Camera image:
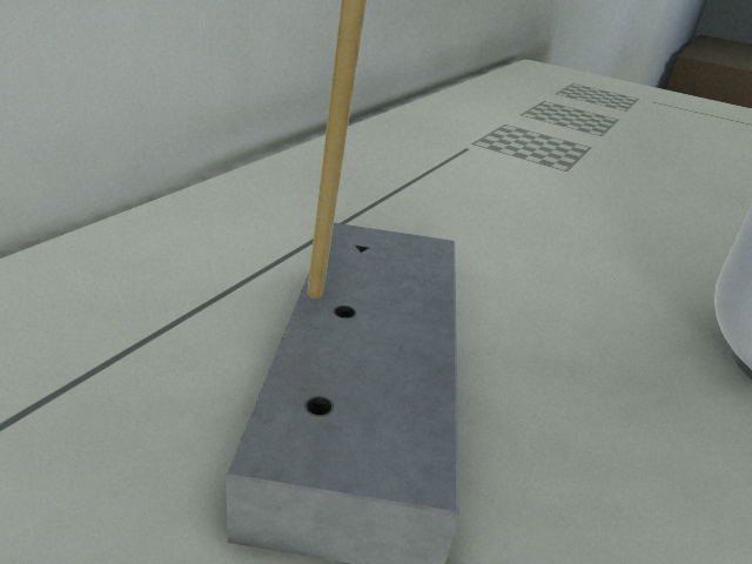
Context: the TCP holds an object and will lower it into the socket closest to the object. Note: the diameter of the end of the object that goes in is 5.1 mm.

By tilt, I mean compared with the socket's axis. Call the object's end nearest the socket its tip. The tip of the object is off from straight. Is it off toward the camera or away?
away
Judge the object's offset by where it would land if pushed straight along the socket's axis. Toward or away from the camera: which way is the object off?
Toward the camera
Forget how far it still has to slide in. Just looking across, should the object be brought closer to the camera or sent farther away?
farther away
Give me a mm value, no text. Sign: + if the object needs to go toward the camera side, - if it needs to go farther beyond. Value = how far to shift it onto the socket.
-6.7
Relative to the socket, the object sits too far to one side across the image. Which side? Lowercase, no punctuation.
left
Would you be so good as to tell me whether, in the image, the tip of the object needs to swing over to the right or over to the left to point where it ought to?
It needs to swing 3° over to the right.
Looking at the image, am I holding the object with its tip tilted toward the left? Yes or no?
Yes
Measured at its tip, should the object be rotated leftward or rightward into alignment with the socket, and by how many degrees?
Rightward, 3°
